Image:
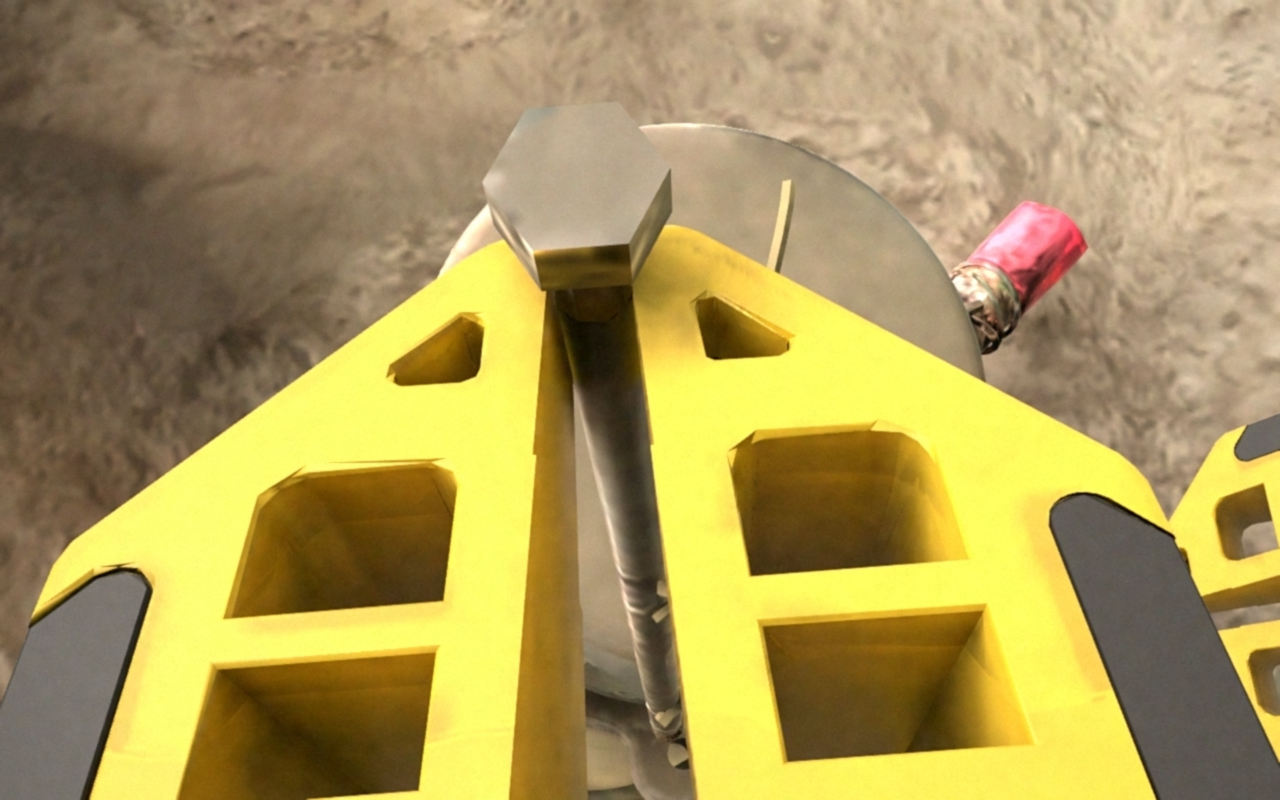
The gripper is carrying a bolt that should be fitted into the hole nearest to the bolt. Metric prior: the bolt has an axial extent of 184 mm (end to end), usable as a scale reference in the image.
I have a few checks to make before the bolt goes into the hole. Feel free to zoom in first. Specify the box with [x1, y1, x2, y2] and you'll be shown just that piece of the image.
[560, 630, 730, 800]
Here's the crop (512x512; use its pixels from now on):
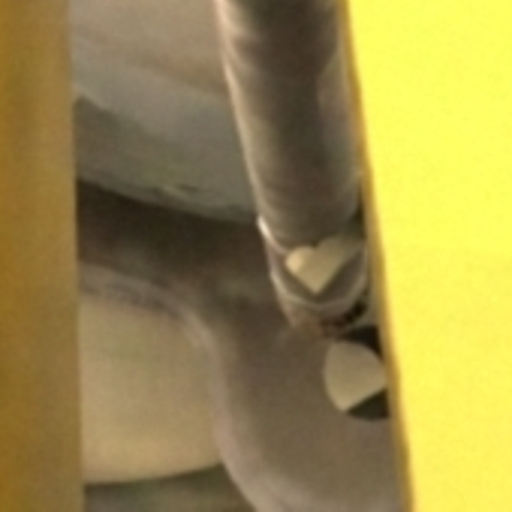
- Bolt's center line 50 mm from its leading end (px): [292, 111]
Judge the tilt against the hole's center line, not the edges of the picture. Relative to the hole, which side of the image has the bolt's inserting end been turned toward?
Right
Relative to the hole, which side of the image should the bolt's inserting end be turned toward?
Left
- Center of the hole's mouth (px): [370, 372]
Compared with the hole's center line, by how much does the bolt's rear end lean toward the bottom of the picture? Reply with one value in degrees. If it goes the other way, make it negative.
-3
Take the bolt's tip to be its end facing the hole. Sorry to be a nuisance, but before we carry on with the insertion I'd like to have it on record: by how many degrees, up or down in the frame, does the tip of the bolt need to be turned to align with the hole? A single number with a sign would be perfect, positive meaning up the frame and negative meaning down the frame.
+3°
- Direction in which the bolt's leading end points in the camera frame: [0.05, 0.38, 0.92]
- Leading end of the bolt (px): [324, 293]
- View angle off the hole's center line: 11°
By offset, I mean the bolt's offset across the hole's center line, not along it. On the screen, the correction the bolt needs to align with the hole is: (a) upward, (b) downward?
(b) downward
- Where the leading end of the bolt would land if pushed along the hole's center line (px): [264, 336]
